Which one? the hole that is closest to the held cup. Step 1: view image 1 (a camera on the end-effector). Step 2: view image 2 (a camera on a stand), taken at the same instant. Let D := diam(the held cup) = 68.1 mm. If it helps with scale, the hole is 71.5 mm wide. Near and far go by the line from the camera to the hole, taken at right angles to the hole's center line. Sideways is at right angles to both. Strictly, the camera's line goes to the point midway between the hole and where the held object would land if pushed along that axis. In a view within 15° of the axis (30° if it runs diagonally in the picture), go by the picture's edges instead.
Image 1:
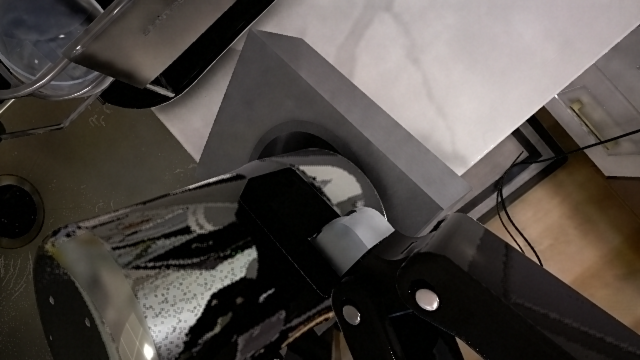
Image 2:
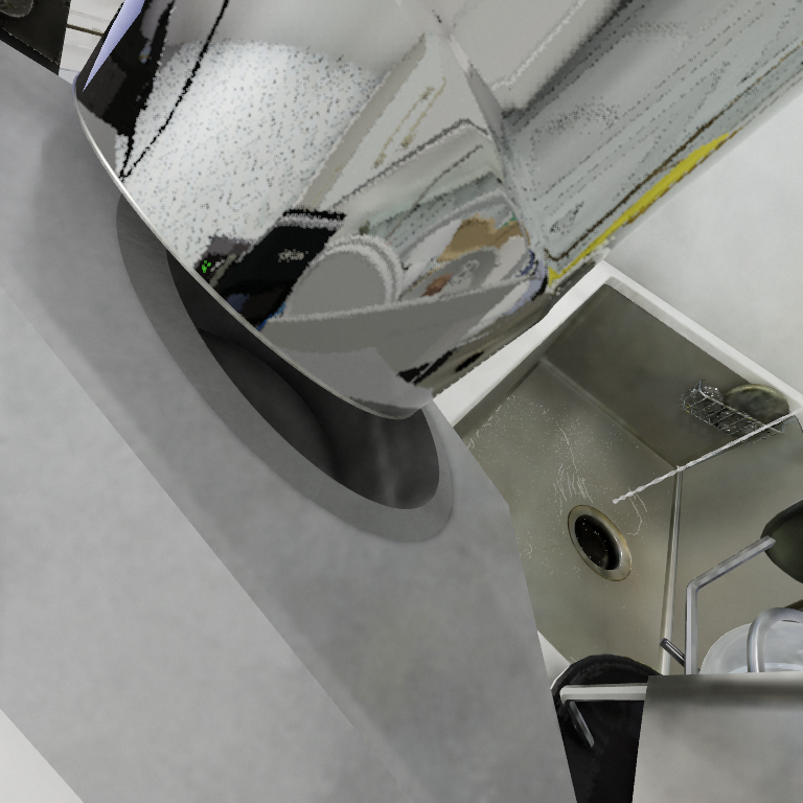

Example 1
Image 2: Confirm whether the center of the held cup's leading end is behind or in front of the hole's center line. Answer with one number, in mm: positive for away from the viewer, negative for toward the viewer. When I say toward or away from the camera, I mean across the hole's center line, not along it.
-2

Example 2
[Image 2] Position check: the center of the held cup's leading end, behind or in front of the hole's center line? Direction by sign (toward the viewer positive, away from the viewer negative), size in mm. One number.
2

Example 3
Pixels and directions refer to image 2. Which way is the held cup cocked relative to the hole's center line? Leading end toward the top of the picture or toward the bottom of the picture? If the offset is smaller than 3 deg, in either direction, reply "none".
none
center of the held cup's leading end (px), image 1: [320, 223]
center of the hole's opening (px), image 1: [301, 204]
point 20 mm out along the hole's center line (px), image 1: [272, 215]
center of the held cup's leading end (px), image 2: [305, 273]
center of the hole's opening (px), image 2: [343, 353]
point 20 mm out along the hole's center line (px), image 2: [416, 294]
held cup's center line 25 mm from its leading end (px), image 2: [407, 173]
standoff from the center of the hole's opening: 6 mm
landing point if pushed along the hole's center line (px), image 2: [285, 292]
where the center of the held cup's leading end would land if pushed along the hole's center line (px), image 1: [327, 219]

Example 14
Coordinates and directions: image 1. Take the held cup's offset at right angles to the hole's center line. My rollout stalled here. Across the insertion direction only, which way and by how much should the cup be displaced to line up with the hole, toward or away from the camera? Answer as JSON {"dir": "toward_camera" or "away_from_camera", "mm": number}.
{"dir": "away_from_camera", "mm": 12}

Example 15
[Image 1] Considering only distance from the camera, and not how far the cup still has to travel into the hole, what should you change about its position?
Move it farther from the camera
